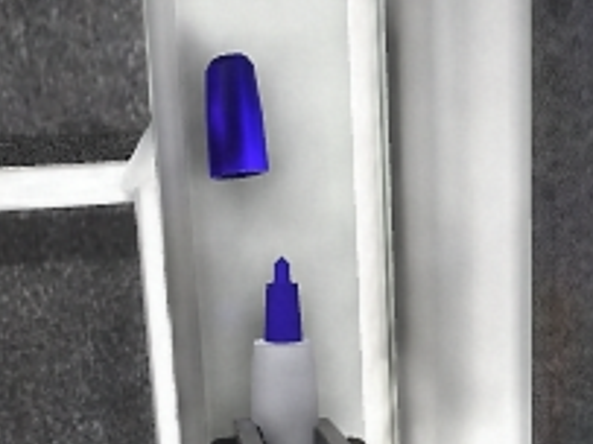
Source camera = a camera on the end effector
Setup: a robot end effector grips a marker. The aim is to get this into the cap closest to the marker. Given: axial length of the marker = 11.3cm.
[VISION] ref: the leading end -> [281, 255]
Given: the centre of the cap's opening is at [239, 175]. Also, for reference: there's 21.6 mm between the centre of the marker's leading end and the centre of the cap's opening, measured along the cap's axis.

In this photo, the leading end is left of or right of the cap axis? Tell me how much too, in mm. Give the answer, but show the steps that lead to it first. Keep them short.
Leading end at [281, 255], cap at [239, 175]
Gap along the axis ≈ 21.6 mm
Pushed straight in, it lands at [274, 169]
Its miss has a component of 35.1 px right
Scale that way ≈ 3.99 px/mm
Offset = 35.1 / 3.99 = 8.8 mm
So: 8.8 mm right
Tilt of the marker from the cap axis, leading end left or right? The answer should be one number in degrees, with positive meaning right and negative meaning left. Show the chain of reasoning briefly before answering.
Leading end at [281, 255]
30 mm back along its center line: [284, 370]
If it were straight, that would be at [291, 370]
The difference has a component of 7.3 px left
At about 3.86 px/mm, that's 7.3 / 3.86 = 1.9 mm
Its back end leans asin(1.9 / 30) = 4° that way, so its leading end points right
So: 4
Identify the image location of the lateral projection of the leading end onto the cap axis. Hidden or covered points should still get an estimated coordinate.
[247, 259]
